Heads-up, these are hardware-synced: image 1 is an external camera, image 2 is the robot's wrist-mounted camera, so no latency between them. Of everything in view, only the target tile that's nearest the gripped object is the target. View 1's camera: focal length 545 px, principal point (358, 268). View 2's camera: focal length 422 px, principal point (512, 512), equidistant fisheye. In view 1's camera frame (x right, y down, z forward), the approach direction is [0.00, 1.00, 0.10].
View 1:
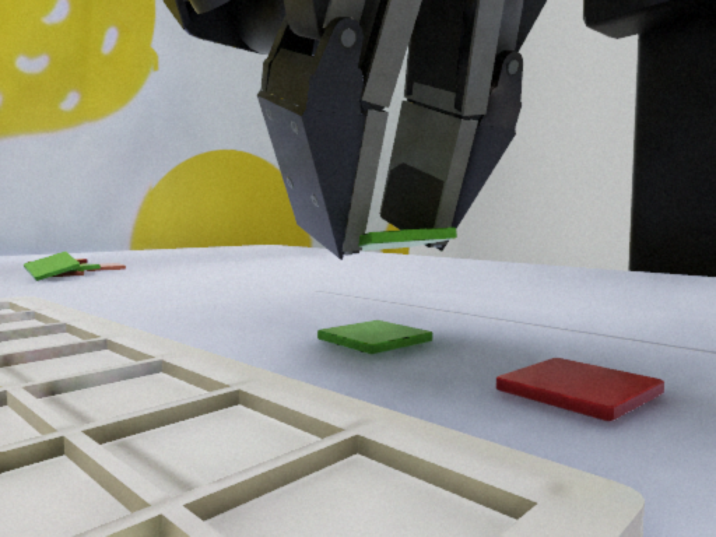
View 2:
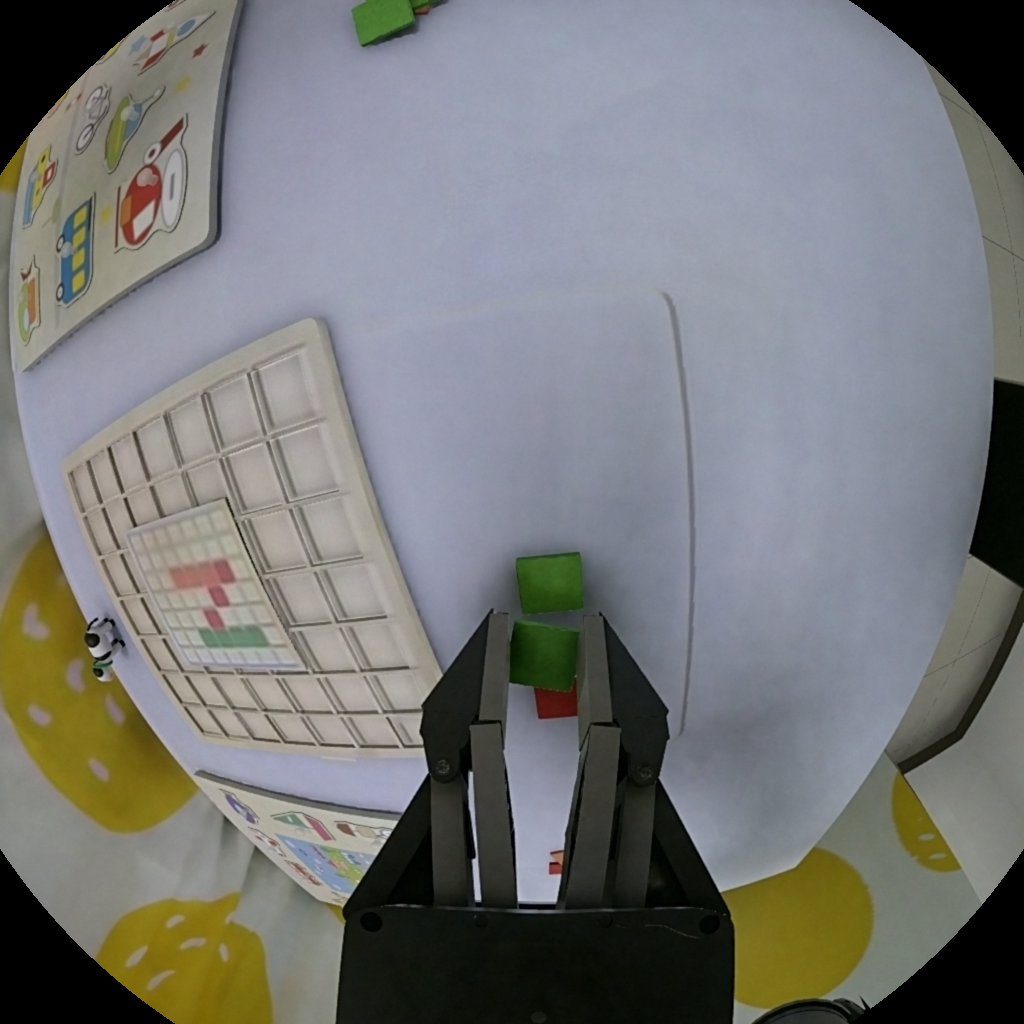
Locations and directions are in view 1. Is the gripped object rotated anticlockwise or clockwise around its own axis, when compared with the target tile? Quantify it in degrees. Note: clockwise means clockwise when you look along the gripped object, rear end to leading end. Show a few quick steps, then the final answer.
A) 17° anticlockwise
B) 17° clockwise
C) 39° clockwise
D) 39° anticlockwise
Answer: Across its leading end, its midline runs from (351, 248) to (433, 242)
Matched to the target tile, that would run from (359, 247) to (425, 244)
So it's rolled about 17° clockwise
Answer: B
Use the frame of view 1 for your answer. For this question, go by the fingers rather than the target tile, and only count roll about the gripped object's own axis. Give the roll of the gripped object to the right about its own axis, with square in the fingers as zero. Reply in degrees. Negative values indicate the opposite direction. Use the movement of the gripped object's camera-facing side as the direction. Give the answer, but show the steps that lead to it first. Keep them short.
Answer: Across its leading end, its midline runs from (351, 248) to (433, 242)
Square in the fingers, that would run from (355, 247) to (429, 243)
So it's rolled about 10° to the left
Answer: -10
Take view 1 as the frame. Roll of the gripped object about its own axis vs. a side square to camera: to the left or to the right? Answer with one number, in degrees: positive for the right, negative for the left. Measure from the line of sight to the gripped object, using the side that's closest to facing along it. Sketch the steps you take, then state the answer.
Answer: Across its leading end, its midline runs from (351, 248) to (433, 242)
Square to the camera, that would run from (348, 250) to (440, 241)
So it's rolled about 27° to the right
Answer: +27
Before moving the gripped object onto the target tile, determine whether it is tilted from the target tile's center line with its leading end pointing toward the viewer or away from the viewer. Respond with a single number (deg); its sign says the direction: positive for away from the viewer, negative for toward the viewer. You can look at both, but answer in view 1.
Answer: -7
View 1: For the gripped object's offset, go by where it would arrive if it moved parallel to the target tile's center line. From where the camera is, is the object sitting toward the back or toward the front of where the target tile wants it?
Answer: front
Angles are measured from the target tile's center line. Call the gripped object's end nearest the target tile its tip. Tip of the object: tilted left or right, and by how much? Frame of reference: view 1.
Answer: Right by 6°
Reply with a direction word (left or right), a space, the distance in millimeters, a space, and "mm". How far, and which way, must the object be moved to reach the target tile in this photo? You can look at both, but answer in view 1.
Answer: left 5.6 mm
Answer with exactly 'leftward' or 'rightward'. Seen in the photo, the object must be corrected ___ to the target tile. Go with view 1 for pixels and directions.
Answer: leftward
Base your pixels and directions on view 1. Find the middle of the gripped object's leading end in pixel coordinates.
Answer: (394, 245)
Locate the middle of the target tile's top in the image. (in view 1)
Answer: (374, 330)
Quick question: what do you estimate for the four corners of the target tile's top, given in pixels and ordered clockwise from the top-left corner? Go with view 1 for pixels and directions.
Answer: (315, 329), (377, 319), (434, 331), (371, 344)
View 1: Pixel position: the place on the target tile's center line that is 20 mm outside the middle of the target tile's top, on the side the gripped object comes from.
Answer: (374, 265)
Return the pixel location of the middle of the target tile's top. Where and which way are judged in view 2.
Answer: (550, 586)
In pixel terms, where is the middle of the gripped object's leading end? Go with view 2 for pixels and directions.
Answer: (543, 655)
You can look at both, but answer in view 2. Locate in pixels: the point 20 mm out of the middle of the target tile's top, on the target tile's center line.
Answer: (553, 614)
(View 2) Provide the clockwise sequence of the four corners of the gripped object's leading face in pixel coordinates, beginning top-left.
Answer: (515, 618), (586, 630), (570, 688), (502, 677)
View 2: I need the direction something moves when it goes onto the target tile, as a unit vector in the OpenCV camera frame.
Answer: [0.04, -0.34, 0.94]
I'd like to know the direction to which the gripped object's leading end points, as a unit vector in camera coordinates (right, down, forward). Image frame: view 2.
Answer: [0.05, -0.20, 0.98]
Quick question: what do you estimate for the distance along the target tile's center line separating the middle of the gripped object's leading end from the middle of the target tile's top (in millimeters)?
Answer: 26.9
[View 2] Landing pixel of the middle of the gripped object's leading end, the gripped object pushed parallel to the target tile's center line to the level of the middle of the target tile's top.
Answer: (542, 614)
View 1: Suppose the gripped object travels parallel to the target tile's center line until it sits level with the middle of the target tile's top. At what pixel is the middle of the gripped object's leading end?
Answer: (393, 340)
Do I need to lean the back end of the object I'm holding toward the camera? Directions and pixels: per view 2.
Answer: No.
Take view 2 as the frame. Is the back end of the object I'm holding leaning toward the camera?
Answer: Yes.
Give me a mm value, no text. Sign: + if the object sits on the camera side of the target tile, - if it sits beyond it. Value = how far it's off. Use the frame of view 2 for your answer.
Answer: -13.3
